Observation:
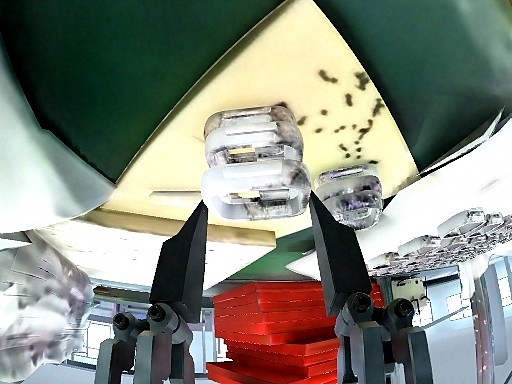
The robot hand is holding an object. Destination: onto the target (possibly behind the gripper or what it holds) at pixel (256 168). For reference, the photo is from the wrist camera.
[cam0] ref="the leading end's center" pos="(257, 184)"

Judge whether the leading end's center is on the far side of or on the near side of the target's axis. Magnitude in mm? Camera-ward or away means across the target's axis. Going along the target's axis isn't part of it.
Near side, 0.9 mm
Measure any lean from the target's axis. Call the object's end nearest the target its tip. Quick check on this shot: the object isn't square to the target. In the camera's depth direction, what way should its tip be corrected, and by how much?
Away from the camera, 4.3°
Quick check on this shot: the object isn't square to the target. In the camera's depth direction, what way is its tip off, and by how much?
Toward the camera, 4.3°
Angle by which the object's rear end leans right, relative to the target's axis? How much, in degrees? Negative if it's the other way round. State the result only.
-0.5
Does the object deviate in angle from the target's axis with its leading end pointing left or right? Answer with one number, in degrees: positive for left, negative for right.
-0.5
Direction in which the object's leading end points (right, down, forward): [-0.04, -0.90, 0.42]
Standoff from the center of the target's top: 10.2 mm
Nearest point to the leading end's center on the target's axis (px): (257, 185)
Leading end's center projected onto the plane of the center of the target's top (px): (256, 167)
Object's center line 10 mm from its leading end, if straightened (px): (258, 202)
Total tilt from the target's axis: 4.3°
